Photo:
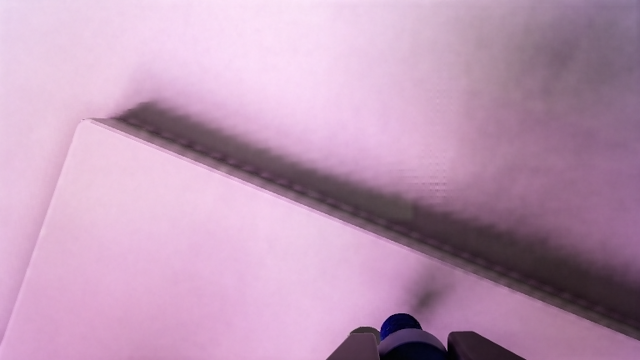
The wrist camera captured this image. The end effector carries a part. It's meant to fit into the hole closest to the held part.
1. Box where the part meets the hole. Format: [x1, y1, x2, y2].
[300, 190, 470, 360]
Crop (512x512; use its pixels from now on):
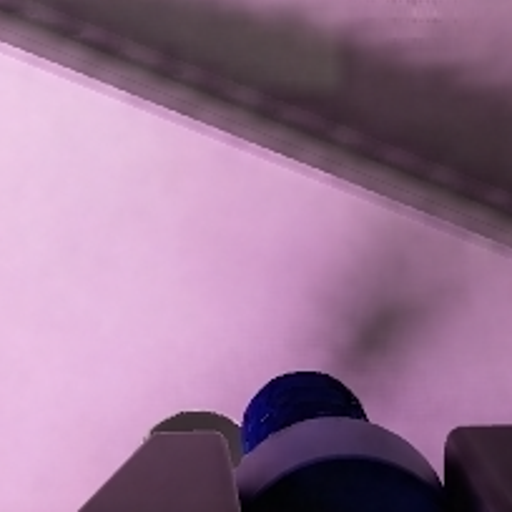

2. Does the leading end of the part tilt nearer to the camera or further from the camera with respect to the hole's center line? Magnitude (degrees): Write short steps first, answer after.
If it were straight, the part would be seen about 17° from end-on
It's seen about 15° from end-on
Its tail end leans 17 - 15 = 2° nearer to the camera, so its leading end points further from the camera
Answer: Further, 2°

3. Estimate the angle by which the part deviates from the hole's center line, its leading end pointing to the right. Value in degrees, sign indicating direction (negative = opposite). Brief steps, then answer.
Leading end at x=304, y=431
10 mm back along its center line: x=316, y=474
If it were straight, that would be at x=307, y=480
The difference has a component of 9.1 px to the right
At about 16.78 px/mm, that's 9.1 / 16.78 = 0.5 mm
Its tail end leans asin(0.5 / 10) = 3° that way, so its leading end points to the left
Answer: -3

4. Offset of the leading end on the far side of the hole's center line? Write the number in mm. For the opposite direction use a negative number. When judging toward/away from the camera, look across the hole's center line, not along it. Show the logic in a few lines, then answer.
Leading end at x=304, y=431, hole at x=199, y=476
Gap along the axis ≈ 6.7 mm
Pushed straight in, it lands at x=302, y=402
Its miss has a component of 79.6 px nearer to the camera
Scale that way ≈ 14.27 px/mm
Offset = 79.6 / 14.27 = 5.6 mm
Answer: -5.6

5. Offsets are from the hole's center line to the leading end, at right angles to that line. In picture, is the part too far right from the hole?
Yes

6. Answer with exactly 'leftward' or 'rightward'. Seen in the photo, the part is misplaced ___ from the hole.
rightward
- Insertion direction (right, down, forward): [0.10, -0.07, 0.99]
